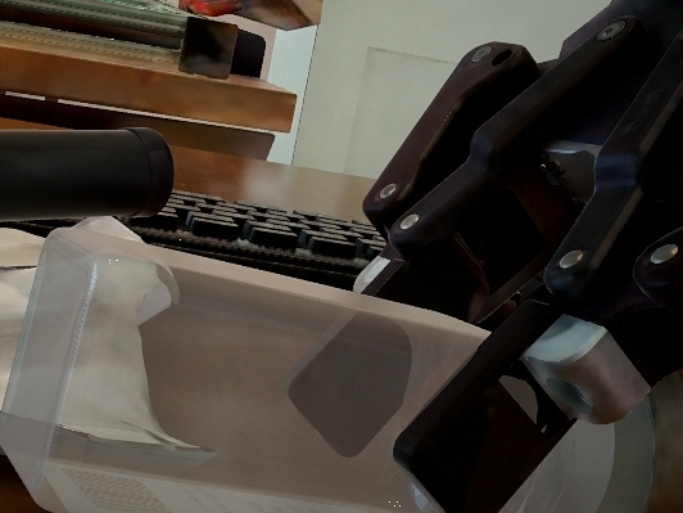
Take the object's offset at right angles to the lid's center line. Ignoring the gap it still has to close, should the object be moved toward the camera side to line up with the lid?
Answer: Yes

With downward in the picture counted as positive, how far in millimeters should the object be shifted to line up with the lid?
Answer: -1.1 mm

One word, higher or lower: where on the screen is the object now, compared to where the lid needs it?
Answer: lower

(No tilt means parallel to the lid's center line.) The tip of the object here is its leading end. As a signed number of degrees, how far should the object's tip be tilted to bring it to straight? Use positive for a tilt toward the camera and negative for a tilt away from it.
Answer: +3°

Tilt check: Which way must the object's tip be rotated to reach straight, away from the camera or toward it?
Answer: The tip must be rotated 3° toward the camera.

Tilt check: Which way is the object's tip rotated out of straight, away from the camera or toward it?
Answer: The tip is rotated 3° away from the camera.

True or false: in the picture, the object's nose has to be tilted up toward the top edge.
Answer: True

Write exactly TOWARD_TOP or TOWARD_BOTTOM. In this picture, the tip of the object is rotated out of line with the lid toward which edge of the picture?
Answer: TOWARD_BOTTOM
